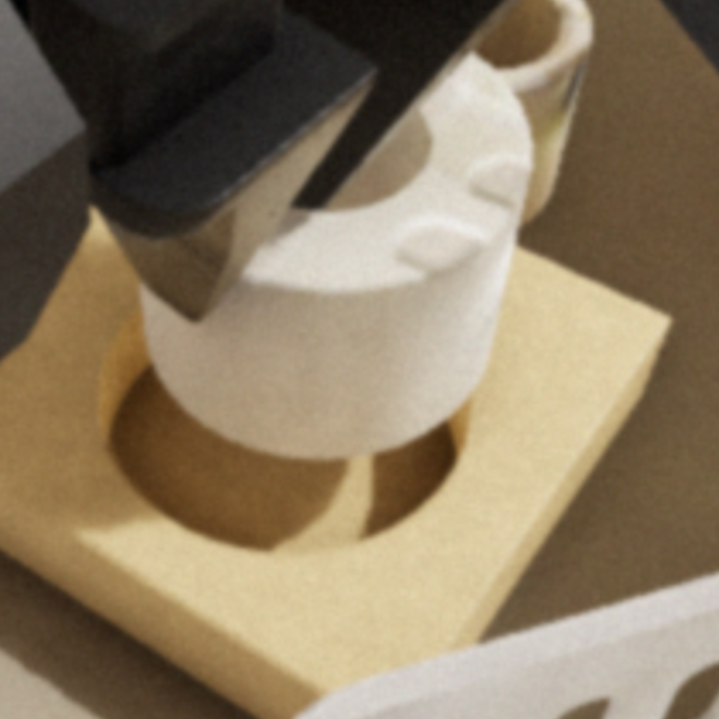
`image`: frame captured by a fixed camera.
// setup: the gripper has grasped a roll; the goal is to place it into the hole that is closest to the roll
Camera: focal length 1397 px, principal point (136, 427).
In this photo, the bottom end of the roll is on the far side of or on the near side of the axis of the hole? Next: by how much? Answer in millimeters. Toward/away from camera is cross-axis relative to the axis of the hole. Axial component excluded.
11.2 mm to the far side

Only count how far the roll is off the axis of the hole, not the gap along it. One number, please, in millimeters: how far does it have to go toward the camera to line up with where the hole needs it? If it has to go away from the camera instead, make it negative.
+11.2 mm

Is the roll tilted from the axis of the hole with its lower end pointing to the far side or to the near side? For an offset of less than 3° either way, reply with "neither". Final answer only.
neither

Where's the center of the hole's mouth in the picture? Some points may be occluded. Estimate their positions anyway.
(282, 391)

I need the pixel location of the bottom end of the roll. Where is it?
(316, 316)

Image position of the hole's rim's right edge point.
(471, 402)

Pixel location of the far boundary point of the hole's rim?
(292, 251)

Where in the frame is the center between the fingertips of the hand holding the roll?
(225, 268)

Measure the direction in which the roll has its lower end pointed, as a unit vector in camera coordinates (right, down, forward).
[0.07, 0.57, 0.82]

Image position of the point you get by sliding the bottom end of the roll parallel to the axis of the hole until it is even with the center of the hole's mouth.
(314, 341)

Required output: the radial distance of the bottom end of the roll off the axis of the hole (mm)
12.3
